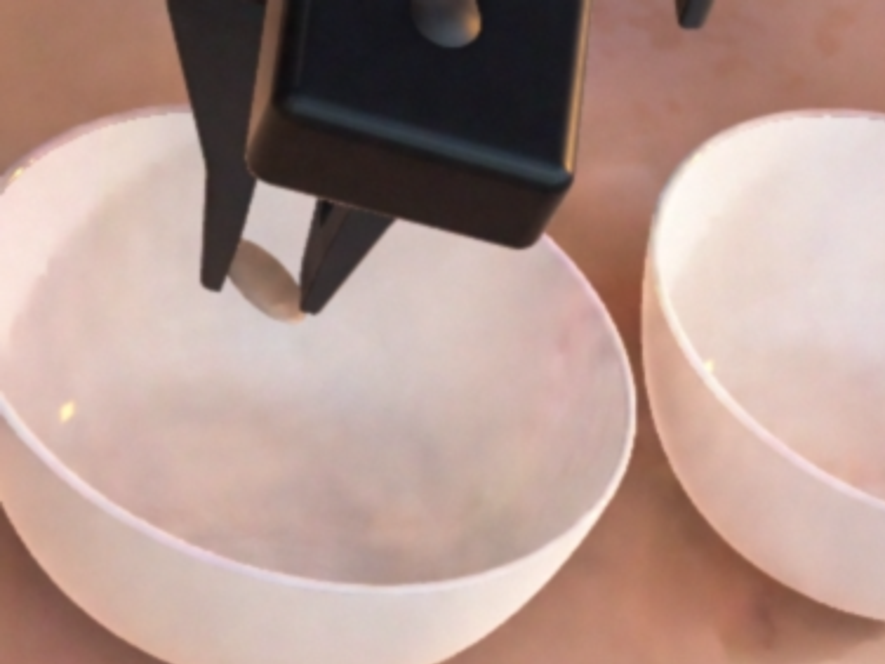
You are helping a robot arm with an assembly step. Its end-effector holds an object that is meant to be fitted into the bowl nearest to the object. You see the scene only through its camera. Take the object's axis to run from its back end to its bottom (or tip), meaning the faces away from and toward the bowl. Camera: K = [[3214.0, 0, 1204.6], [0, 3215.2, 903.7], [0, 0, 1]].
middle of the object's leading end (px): [260, 285]
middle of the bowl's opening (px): [311, 337]
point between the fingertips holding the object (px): [259, 284]
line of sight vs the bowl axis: 47°
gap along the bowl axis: 3.3 mm
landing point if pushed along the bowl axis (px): [257, 298]

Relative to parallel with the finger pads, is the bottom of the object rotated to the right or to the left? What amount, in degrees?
Can't tell exactly from this view: somewhere between 19° left and 16° right. A closer look or another angle would help.

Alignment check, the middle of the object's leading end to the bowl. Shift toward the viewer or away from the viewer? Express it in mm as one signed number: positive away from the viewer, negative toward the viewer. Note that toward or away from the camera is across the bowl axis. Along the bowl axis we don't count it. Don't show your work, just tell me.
-5.6
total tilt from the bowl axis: 7°
